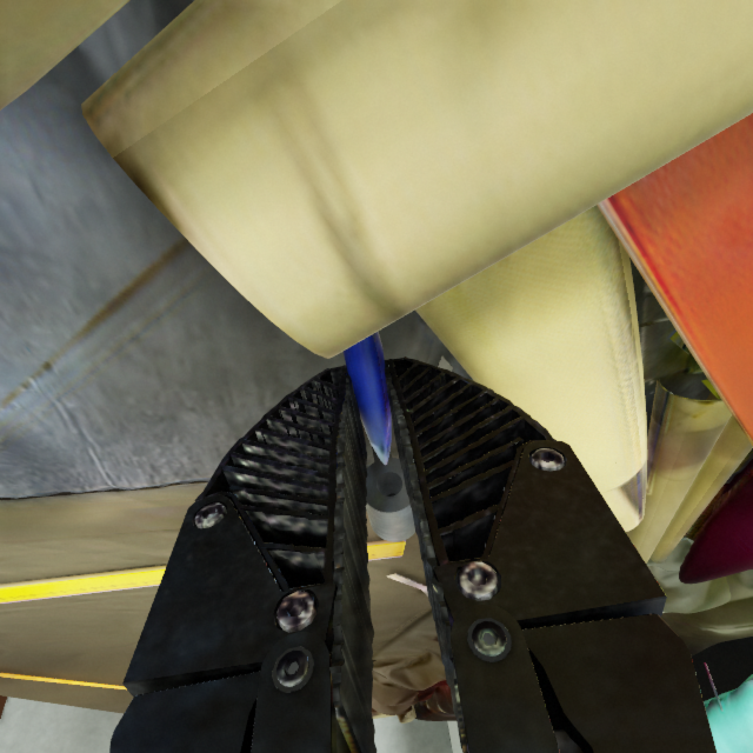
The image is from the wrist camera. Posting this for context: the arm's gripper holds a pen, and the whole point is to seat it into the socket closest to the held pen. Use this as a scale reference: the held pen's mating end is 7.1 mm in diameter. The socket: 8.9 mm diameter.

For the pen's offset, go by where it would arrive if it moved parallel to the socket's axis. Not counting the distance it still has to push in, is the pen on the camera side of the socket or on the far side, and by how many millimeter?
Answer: On the far side, 5.8 mm.
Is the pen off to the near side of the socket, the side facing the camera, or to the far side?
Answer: far
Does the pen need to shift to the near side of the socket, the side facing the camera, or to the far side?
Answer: near
